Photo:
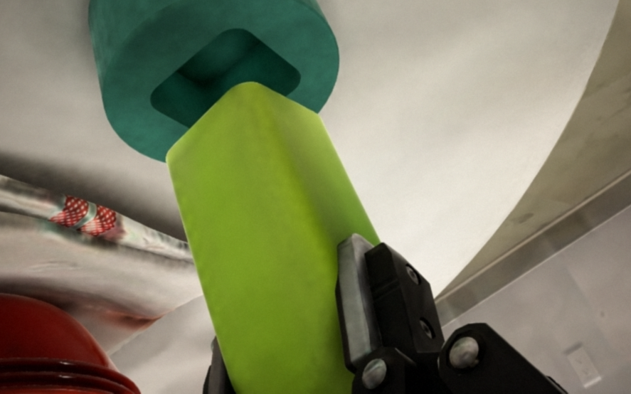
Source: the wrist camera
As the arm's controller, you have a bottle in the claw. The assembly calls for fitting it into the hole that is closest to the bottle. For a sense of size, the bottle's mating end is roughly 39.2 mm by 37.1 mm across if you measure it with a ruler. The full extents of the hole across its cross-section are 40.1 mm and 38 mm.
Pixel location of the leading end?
[244, 138]

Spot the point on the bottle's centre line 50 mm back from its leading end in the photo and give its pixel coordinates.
[296, 279]

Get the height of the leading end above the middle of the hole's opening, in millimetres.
23.2 mm

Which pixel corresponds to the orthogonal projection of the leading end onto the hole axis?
[246, 141]

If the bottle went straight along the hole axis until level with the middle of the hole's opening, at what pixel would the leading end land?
[226, 86]

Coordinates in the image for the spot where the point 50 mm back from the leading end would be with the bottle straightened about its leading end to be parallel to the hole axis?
[294, 279]

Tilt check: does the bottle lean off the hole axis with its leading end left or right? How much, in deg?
Left, 0.6°

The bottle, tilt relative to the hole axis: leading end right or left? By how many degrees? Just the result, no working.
Left, 0.6°

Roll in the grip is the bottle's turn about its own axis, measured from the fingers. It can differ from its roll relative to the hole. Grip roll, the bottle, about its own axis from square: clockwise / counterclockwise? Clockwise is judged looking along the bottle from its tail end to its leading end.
Counterclockwise

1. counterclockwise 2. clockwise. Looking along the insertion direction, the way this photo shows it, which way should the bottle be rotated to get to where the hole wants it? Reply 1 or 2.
2

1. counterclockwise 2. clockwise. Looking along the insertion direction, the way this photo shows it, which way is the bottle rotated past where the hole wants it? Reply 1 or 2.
1

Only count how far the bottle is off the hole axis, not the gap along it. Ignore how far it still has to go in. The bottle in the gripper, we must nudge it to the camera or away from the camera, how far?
Away from the camera, 1.5 mm.

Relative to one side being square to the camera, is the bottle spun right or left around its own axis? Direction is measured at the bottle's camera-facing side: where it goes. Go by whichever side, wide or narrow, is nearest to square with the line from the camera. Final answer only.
Left
